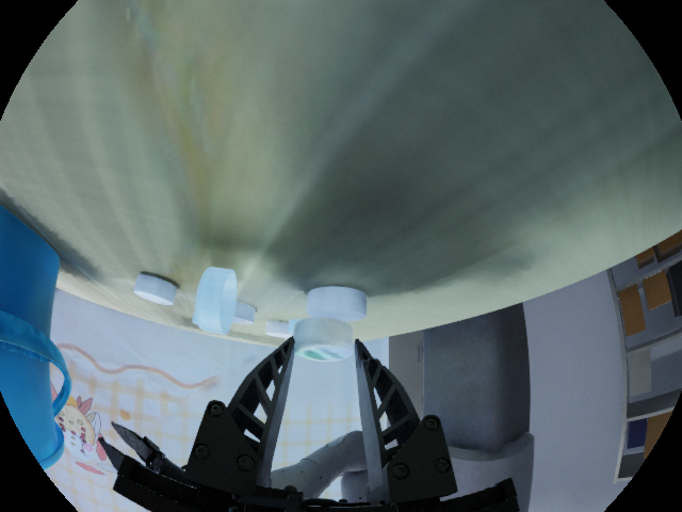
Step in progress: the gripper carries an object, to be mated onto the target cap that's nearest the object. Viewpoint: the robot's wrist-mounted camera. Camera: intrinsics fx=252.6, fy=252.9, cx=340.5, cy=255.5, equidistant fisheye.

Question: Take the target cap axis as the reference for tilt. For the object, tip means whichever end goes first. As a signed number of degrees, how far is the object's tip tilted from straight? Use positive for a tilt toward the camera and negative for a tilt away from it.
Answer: -14°
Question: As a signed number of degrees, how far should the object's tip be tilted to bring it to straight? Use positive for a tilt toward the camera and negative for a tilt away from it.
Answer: +14°
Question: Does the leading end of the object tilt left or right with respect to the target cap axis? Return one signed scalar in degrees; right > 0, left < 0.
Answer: -1
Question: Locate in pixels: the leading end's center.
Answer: (323, 329)
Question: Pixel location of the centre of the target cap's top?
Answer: (336, 316)
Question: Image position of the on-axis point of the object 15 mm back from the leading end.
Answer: (322, 354)
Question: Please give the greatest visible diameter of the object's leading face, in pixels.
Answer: 58 px
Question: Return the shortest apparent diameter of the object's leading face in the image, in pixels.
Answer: 22 px
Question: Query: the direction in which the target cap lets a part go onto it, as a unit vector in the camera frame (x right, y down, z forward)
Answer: [0.04, -0.90, 0.43]
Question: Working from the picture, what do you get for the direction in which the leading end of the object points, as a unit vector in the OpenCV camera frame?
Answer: [0.02, -0.78, 0.63]
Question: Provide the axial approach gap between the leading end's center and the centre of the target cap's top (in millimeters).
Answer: 8 mm
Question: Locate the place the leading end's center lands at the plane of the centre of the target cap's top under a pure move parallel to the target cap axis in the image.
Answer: (324, 316)
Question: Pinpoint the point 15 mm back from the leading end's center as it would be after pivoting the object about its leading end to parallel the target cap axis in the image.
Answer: (322, 355)
